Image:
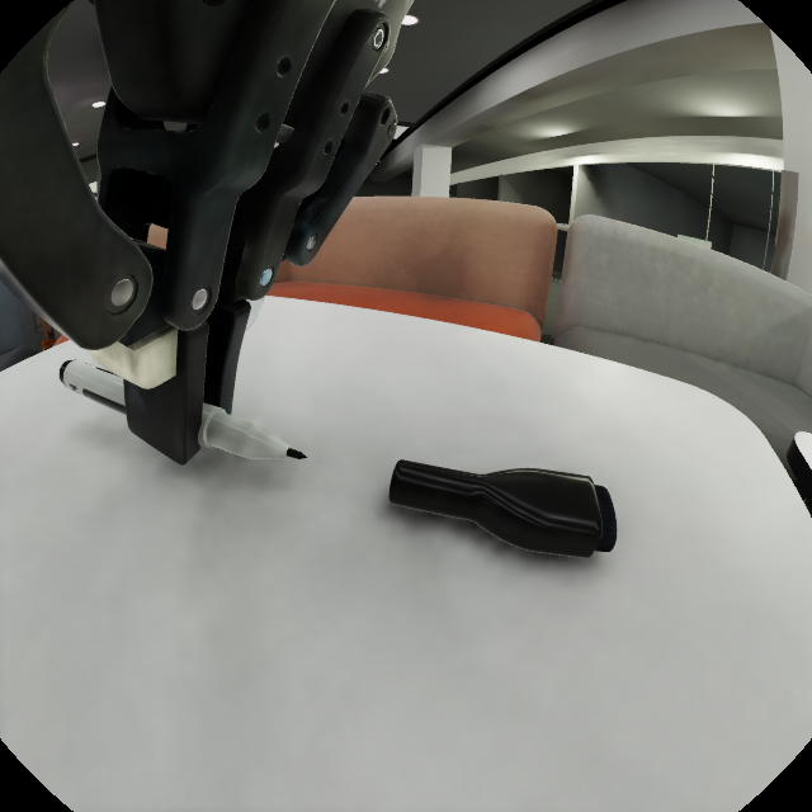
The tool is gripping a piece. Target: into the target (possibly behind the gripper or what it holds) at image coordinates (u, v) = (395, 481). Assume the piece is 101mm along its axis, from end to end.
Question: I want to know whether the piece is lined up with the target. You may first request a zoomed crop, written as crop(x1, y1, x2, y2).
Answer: crop(180, 320, 450, 590)
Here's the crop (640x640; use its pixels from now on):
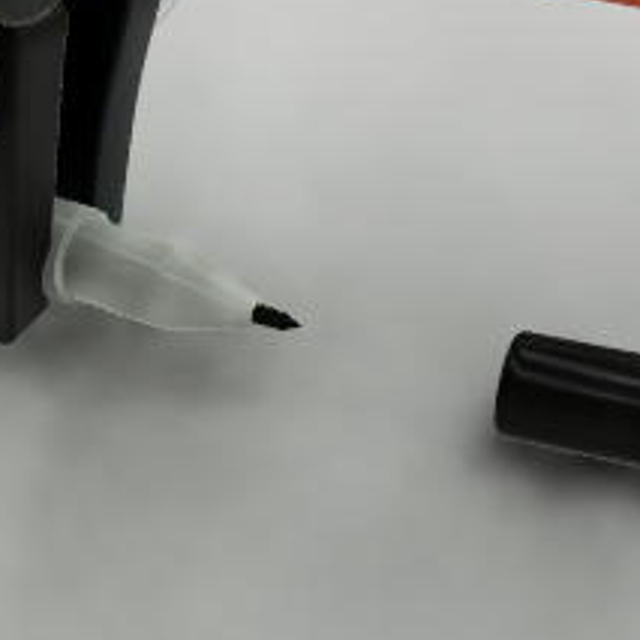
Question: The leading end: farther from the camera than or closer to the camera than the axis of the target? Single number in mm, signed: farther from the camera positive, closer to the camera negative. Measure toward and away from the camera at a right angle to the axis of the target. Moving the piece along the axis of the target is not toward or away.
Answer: -3.3
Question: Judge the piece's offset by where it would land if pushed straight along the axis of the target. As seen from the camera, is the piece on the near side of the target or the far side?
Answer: near
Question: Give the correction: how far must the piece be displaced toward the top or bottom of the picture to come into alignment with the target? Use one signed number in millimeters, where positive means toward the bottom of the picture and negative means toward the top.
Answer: +0.7 mm
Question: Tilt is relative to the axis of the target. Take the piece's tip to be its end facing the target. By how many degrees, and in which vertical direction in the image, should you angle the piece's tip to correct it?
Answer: 2° up
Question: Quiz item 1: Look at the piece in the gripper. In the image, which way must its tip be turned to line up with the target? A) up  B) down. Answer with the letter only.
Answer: A
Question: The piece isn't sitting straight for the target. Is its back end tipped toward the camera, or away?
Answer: Toward
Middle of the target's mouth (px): (509, 383)
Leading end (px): (302, 327)
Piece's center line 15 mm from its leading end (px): (168, 285)
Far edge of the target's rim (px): (518, 384)
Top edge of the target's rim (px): (519, 337)
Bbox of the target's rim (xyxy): [495, 337, 522, 427]
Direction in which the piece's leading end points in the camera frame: [0.97, 0.23, -0.10]
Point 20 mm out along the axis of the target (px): (314, 337)
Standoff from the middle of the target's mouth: 20.0 mm
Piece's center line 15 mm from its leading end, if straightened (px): (176, 294)
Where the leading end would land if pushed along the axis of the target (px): (504, 374)
